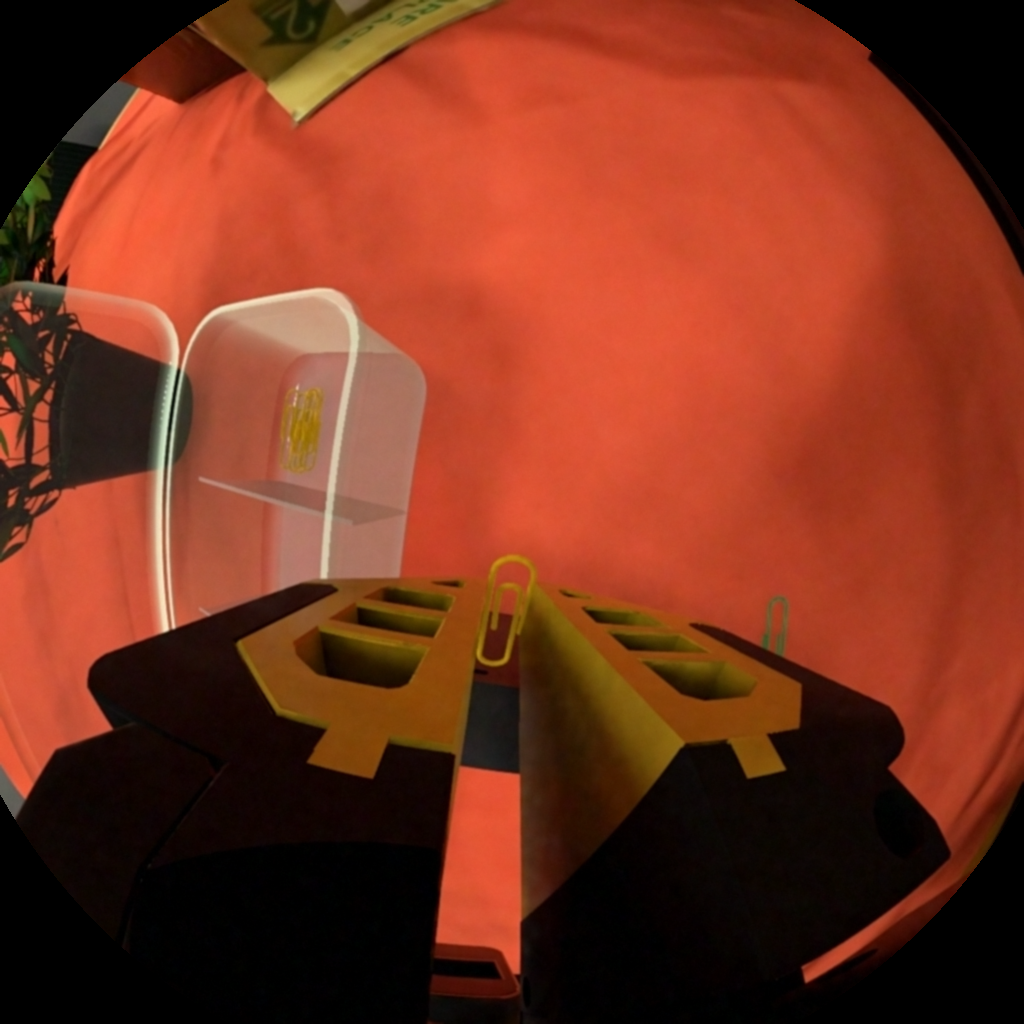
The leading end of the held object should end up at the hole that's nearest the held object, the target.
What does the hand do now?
Tilt the held object's tail end 26 deg away from the camera, pivoting on its leading end. Twist it 3 deg clockwise, as seen from its tail end. Shift the held object 0.0047 m left. Then push it straight in.
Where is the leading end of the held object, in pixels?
[491, 664]
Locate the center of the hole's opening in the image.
[470, 670]
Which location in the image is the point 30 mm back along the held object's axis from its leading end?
[508, 574]
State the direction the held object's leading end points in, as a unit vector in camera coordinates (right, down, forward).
[-0.14, 0.83, 0.54]
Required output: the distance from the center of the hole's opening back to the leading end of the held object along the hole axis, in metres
0.0026 m
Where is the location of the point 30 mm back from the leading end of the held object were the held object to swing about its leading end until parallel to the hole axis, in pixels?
[511, 545]
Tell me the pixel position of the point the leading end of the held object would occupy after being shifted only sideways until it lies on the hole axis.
[472, 661]
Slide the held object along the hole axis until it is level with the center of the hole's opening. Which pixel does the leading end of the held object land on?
[489, 673]
